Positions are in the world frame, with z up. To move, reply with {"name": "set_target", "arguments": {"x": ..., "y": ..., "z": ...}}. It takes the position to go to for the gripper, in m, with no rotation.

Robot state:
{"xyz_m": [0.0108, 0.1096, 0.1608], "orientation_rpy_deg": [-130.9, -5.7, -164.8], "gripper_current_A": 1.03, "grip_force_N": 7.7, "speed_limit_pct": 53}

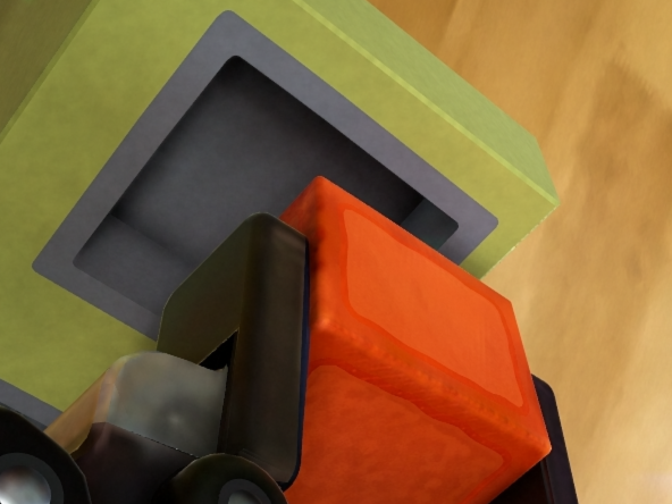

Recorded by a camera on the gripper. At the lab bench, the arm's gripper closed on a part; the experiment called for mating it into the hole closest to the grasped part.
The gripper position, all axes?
[0.0108, 0.1096, 0.1608]
